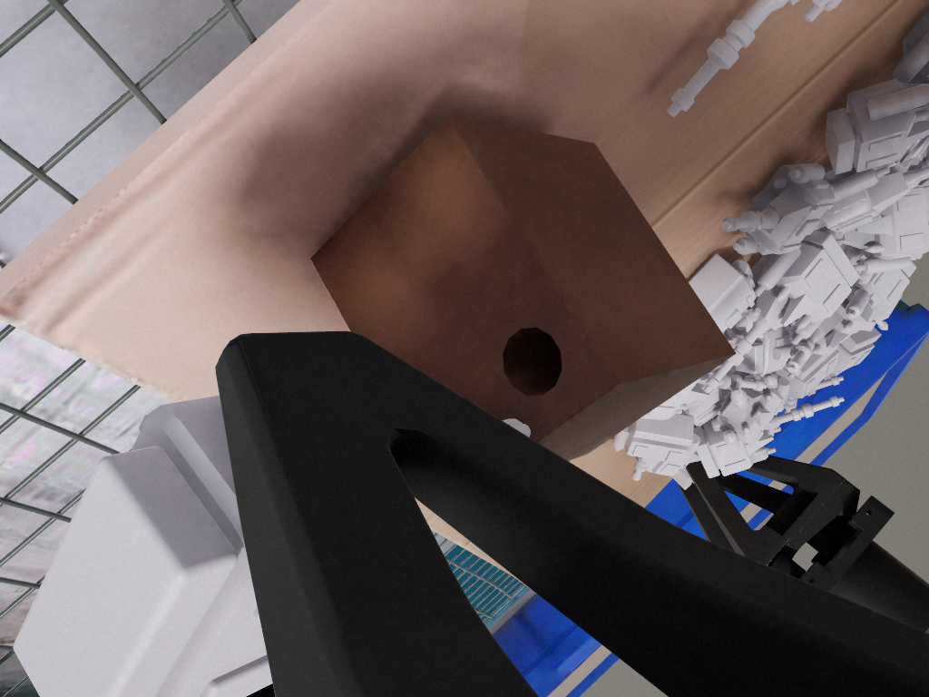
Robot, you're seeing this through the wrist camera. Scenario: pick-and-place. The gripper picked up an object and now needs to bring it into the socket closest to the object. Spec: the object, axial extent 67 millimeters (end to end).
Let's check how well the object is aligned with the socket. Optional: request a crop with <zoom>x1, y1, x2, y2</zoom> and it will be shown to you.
<zoom>400, 260, 700, 560</zoom>
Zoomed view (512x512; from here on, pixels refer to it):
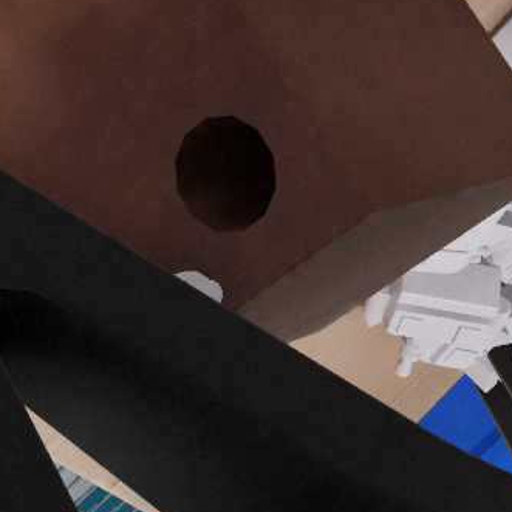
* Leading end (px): [211, 293]
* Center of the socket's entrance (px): [224, 174]
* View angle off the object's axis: 34°
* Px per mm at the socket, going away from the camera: 9.9
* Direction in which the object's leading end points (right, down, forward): [0.59, -0.09, 0.80]
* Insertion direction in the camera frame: [0.58, -0.09, 0.81]
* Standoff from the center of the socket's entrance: 10.7 mm
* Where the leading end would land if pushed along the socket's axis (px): [277, 273]
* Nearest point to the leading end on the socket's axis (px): [155, 187]
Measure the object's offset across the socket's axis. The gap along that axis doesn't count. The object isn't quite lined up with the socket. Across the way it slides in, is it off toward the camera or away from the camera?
toward
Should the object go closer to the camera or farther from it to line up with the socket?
Farther
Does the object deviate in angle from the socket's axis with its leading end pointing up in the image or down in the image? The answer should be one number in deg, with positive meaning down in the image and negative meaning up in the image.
0
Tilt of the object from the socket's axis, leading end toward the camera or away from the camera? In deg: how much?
Toward, 1°
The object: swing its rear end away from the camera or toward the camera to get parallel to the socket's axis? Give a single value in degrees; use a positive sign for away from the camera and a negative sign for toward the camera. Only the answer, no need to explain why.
-1
